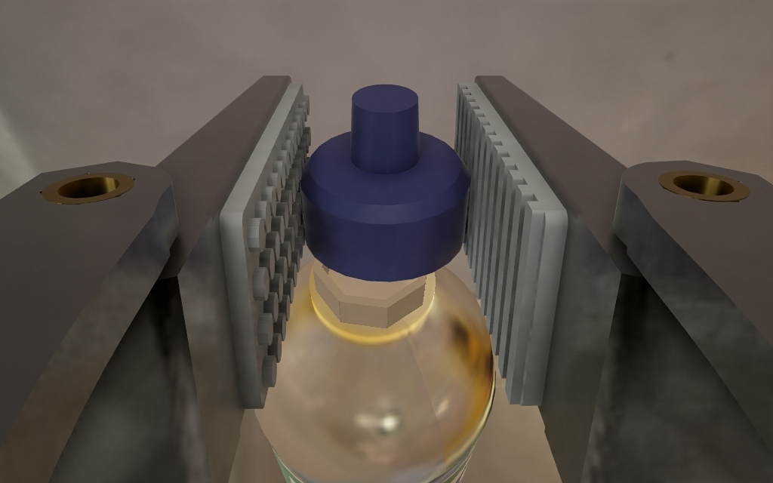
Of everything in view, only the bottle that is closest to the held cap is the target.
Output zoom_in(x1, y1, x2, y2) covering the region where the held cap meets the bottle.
zoom_in(170, 80, 470, 380)
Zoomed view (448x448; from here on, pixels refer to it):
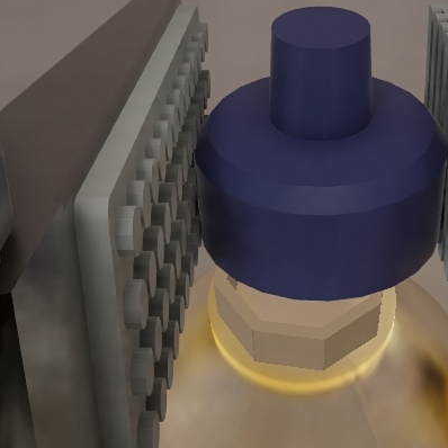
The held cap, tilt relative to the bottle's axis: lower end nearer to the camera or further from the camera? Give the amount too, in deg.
nearer, 16.1°
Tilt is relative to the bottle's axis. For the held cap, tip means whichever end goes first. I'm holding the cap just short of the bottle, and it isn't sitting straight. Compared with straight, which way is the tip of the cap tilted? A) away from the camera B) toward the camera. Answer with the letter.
B
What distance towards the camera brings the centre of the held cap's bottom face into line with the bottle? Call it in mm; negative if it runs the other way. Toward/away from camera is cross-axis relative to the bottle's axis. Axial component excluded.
0.2
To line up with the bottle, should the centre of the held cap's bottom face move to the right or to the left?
left
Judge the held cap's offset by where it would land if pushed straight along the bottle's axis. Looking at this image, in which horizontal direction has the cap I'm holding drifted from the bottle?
To the right.
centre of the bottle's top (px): [302, 263]
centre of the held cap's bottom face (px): [320, 222]
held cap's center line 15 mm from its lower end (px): [320, 95]
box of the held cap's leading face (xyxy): [200, 158, 439, 301]
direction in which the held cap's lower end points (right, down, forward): [0.00, 0.79, 0.61]
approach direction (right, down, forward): [-0.01, 0.59, 0.81]
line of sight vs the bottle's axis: 34.8°
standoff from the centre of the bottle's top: 7.3 mm
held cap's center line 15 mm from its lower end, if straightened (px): [322, 123]
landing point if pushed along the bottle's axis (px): [319, 262]
